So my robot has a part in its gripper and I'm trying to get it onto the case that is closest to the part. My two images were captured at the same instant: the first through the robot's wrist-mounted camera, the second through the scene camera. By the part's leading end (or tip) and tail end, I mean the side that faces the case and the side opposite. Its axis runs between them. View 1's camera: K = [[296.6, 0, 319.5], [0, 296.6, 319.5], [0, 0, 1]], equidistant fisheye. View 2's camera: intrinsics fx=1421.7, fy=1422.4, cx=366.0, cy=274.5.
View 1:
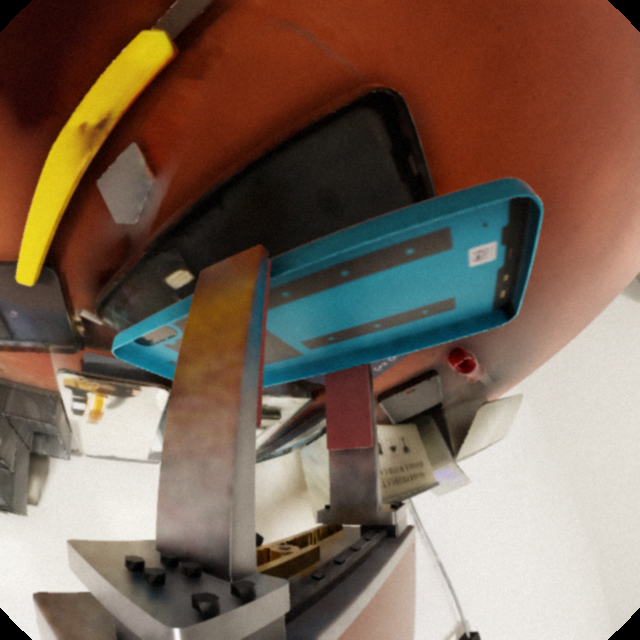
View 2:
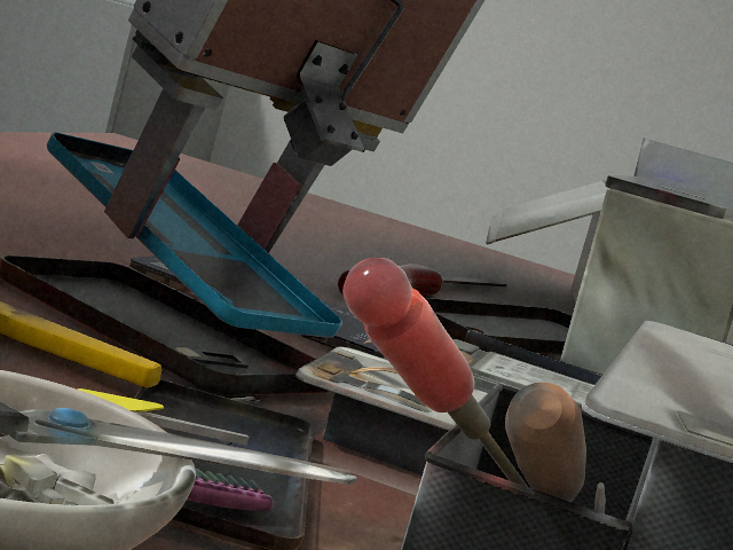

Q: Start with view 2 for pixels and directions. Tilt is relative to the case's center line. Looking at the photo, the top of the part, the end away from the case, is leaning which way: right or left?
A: right
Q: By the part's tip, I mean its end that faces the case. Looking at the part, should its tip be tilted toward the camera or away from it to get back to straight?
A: toward
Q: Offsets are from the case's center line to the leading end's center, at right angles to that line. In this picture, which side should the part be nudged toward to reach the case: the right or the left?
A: It should be nudged toward the left.
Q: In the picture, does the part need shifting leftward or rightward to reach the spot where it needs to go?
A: It needs shifting leftward.
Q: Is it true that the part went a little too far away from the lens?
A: Yes
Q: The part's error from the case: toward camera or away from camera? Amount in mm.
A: Away from camera, 12.7 mm.
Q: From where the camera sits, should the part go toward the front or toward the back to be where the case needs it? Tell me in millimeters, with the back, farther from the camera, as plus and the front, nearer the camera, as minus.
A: -12.7 mm
